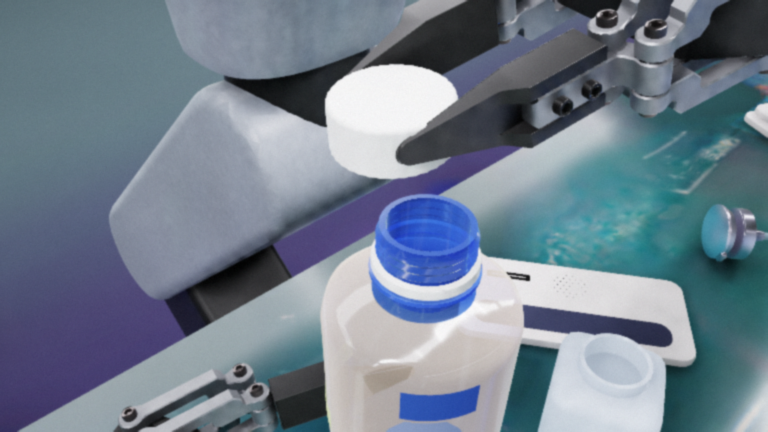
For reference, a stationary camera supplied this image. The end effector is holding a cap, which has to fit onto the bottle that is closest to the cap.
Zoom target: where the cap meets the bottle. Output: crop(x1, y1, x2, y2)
crop(240, 0, 520, 280)
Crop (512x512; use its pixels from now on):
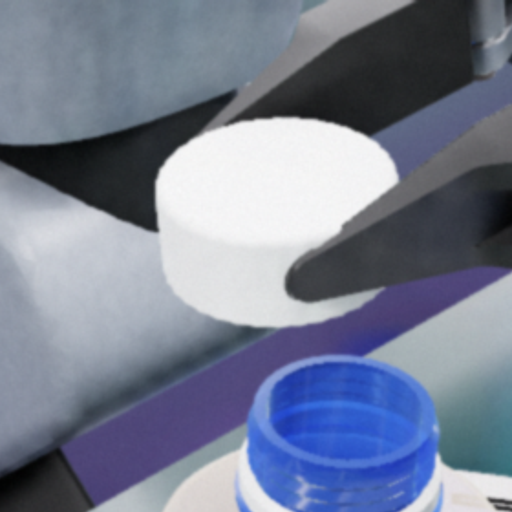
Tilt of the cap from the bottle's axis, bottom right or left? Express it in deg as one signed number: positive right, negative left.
4
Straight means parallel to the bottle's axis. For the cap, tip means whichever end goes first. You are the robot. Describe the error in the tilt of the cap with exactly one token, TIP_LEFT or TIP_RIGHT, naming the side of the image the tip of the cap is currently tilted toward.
TIP_RIGHT
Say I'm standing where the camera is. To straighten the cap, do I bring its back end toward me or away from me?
Away
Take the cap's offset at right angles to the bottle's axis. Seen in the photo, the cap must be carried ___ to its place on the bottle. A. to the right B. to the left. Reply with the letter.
A
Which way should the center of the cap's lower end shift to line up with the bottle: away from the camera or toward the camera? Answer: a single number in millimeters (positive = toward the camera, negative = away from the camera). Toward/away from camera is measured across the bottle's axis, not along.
6
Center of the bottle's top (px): (344, 408)
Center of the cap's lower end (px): (280, 257)
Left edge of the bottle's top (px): (252, 402)
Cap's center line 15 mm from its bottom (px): (276, 174)
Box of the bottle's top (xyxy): [254, 355, 434, 467]
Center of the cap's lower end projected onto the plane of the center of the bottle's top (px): (275, 380)
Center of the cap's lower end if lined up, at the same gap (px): (354, 283)
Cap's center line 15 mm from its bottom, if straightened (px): (283, 172)
